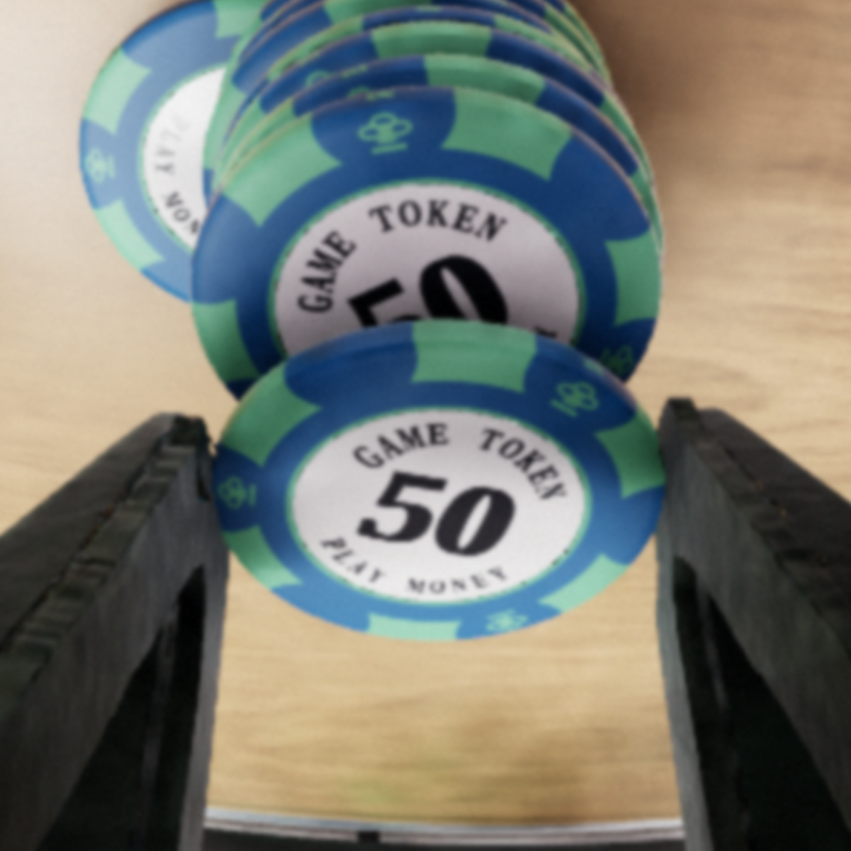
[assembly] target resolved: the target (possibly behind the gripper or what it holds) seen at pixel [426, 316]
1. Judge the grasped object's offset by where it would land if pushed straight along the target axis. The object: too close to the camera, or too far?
Too far
